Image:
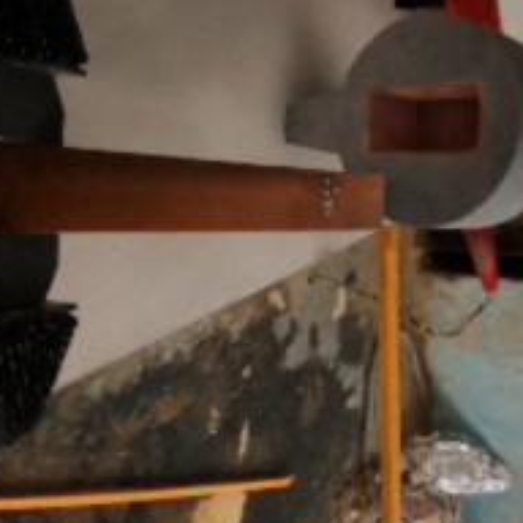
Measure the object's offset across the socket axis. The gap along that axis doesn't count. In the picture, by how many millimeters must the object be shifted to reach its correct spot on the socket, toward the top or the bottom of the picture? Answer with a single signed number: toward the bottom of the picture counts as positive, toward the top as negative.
-32.1 mm
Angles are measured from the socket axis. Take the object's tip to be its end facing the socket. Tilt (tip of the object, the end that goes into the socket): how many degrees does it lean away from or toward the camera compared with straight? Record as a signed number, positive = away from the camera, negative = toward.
3°
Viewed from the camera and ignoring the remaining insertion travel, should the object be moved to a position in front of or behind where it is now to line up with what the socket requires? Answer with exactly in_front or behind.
in_front
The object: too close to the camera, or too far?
Too far
